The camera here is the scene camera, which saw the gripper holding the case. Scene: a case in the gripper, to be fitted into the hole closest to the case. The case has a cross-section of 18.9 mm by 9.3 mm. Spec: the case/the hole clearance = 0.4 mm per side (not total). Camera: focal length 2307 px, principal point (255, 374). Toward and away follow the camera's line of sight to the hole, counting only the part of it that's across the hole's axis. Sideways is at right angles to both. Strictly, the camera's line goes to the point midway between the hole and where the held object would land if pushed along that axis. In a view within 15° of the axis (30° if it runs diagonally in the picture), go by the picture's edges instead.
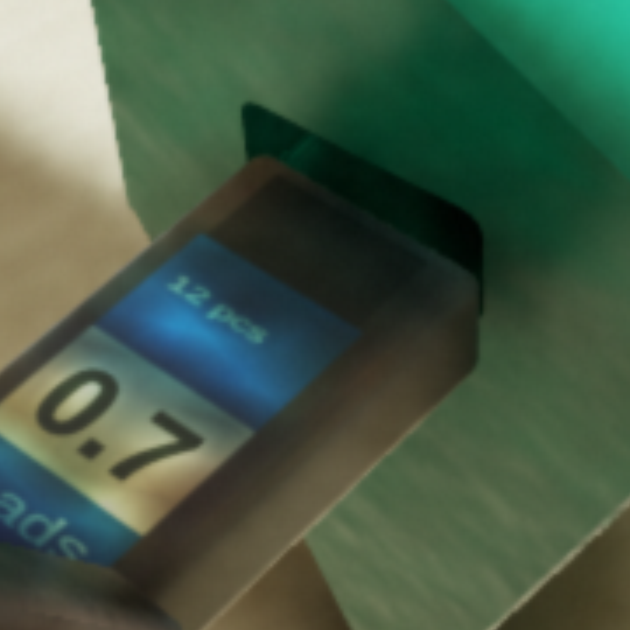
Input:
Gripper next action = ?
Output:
Swing the case's tail end 3° toward the bottom of the picture, pivoting on its leading end. Shift the case 2.6 mm toward the top of the picture and 1.5 mm away from the viewer. Then guide it straight in.

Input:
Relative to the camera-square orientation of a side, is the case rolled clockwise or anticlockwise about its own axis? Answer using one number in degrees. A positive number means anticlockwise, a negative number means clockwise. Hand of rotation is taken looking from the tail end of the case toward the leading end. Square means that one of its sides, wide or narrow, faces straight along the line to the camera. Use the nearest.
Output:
32
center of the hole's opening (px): (360, 210)
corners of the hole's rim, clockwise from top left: (238, 95), (482, 219), (484, 326), (251, 201)
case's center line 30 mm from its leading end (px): (46, 547)
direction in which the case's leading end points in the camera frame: [0.67, -0.60, 0.44]
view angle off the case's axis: 60°
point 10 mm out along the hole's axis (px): (265, 303)
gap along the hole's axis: 2.5 mm
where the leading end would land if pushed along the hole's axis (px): (397, 229)
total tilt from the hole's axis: 3°
